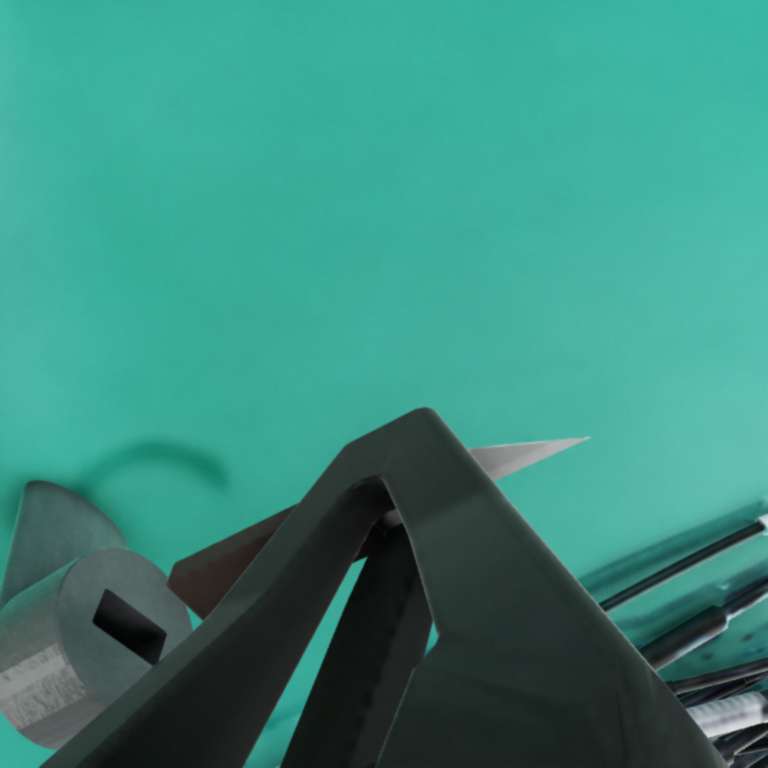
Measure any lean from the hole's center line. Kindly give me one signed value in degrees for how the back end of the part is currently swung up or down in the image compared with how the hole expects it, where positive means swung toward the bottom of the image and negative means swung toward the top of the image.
+2°

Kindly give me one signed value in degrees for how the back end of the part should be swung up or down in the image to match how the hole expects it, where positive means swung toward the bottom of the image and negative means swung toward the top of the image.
-2°

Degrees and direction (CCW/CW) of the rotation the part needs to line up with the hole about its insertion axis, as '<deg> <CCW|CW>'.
3 CCW

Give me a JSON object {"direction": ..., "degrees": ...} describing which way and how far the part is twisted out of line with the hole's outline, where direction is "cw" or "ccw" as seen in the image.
{"direction": "cw", "degrees": 3}

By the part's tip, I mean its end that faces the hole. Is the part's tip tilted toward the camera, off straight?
Yes.

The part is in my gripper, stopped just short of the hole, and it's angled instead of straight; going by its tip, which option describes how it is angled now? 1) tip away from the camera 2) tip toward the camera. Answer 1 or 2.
2
